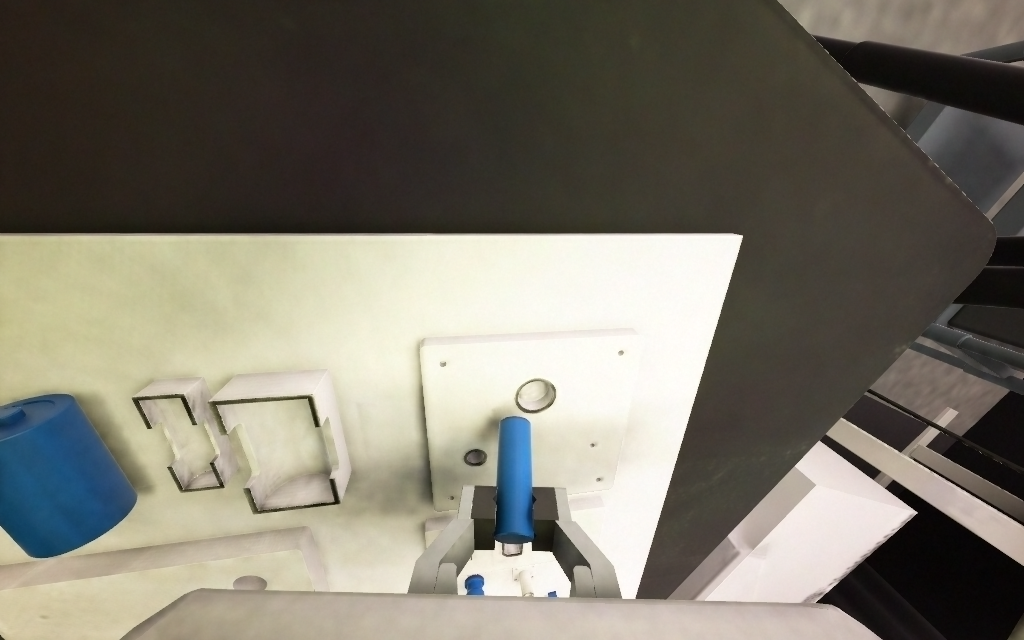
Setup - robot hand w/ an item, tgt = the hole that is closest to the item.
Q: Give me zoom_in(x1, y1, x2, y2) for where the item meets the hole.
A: zoom_in(410, 330, 620, 540)
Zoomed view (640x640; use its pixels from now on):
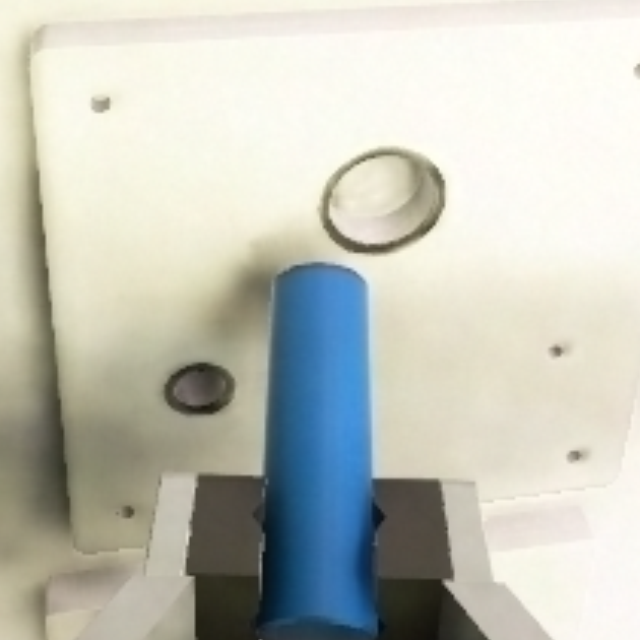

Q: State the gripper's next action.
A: Swing the item's tail end 15° to the right and 17° nearer to the camera, pivoting on its leading end. Shift the item 14.1 mm to the right and 3.3 mm nearer to the camera. Then slide it straight in.
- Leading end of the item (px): (319, 285)
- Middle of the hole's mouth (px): (382, 202)
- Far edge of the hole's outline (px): (394, 243)
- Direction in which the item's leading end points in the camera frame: [0.02, -0.69, 0.72]

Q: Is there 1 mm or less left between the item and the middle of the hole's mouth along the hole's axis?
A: No
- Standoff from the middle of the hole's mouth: 11.0 mm
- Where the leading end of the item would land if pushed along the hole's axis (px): (308, 242)
